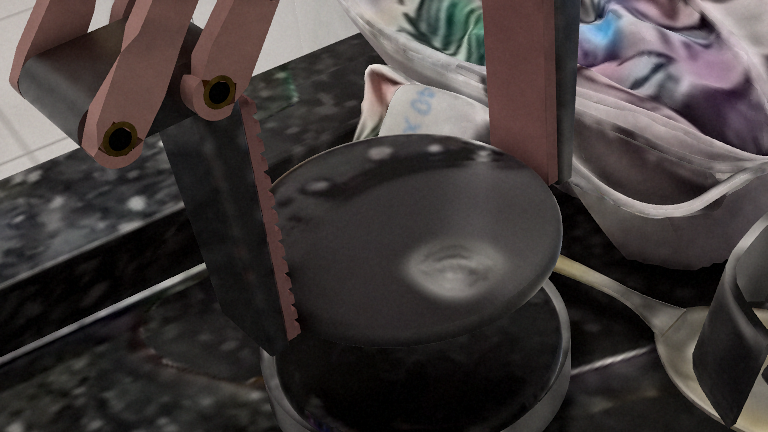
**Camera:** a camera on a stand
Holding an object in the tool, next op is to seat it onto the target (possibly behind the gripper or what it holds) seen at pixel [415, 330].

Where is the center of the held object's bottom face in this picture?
(401,237)
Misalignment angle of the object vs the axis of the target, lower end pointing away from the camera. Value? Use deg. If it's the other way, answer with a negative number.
-1
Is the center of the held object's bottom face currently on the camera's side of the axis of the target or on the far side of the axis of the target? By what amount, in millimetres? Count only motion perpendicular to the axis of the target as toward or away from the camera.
camera's side, 6 mm
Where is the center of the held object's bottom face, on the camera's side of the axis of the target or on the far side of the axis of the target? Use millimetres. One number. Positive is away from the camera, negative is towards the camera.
-6
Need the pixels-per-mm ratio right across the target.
4.1
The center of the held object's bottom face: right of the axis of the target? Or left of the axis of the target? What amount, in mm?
left, 1 mm
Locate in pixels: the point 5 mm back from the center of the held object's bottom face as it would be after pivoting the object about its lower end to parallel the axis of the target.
(399,220)
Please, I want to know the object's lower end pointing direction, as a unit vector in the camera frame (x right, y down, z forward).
[0.09, 0.78, 0.61]
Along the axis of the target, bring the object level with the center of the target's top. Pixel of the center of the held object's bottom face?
(415,348)
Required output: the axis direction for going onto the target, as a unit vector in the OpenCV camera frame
[0.11, 0.78, 0.62]
